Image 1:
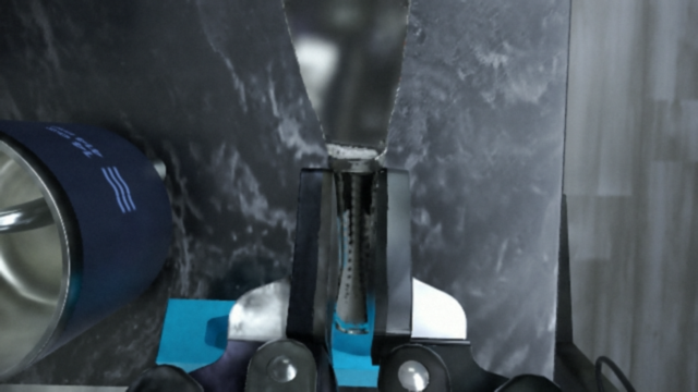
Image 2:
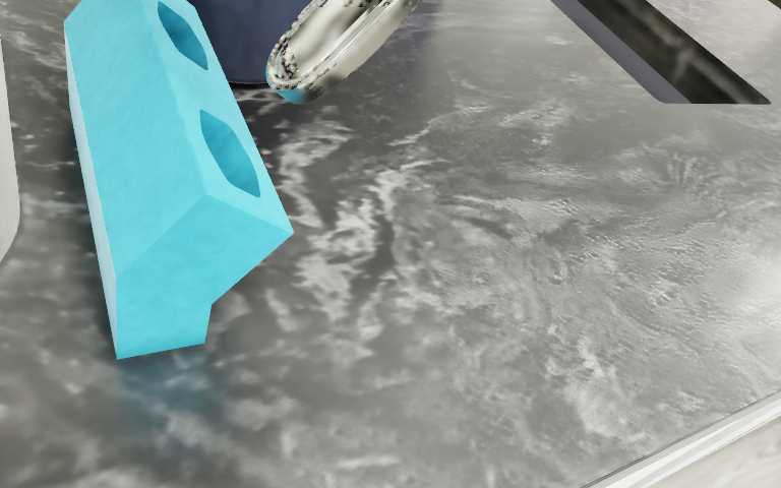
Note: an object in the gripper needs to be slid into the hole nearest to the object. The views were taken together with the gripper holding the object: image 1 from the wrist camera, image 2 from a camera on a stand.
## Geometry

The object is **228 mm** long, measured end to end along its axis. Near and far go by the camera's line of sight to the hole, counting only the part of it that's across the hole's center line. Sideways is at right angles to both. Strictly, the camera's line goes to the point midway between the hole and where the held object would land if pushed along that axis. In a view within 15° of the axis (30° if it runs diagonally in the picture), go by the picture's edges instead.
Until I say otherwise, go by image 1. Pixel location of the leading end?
(356, 326)
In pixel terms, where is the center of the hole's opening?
(363, 336)
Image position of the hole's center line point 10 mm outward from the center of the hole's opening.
(363, 329)
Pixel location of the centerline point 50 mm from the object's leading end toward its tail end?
(356, 272)
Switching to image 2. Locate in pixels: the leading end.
(276, 89)
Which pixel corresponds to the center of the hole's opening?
(229, 152)
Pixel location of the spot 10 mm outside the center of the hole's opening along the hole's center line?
(259, 124)
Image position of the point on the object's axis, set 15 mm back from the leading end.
(324, 43)
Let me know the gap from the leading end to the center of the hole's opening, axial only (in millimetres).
18.2 mm
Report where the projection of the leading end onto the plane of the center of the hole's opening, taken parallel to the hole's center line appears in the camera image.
(221, 142)
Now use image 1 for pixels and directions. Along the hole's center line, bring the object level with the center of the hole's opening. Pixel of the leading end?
(357, 340)
